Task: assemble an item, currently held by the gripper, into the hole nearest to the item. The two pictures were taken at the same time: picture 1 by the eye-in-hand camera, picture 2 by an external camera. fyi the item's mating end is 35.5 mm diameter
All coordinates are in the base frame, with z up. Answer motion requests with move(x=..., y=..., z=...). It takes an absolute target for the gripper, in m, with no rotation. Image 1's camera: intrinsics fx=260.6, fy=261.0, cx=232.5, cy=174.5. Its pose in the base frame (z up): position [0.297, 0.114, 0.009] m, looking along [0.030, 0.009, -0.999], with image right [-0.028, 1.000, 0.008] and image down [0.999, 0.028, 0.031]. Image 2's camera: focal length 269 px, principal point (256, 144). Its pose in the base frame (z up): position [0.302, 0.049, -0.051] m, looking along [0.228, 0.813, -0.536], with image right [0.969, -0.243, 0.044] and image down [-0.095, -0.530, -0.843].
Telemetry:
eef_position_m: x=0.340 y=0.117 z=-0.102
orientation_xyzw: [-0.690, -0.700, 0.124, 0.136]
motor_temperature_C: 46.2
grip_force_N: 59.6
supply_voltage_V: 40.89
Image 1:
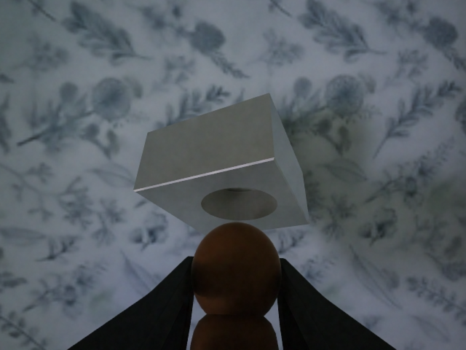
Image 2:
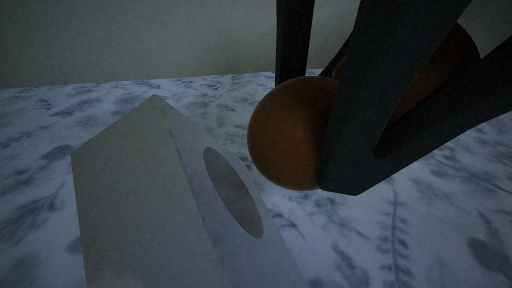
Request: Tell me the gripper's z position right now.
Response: -0.102
